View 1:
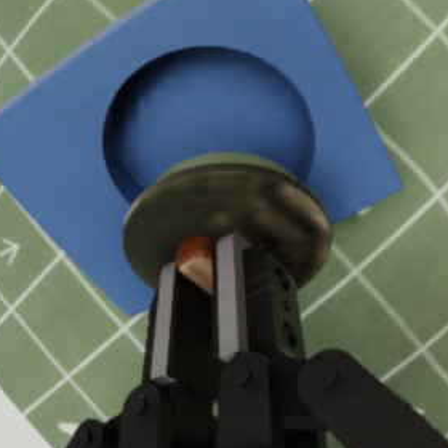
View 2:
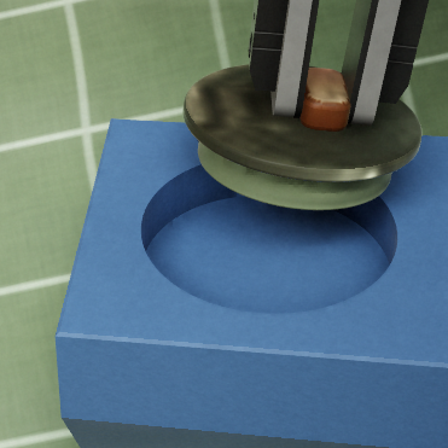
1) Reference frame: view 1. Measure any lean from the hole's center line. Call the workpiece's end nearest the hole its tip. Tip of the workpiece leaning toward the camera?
Yes

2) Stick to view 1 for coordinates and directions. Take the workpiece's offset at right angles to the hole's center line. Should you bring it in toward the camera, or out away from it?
In toward the camera

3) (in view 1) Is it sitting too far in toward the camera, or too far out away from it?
Too far out away from it

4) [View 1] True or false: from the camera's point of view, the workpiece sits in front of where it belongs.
False

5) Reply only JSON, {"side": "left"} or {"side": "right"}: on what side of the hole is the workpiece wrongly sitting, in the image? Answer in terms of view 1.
{"side": "right"}
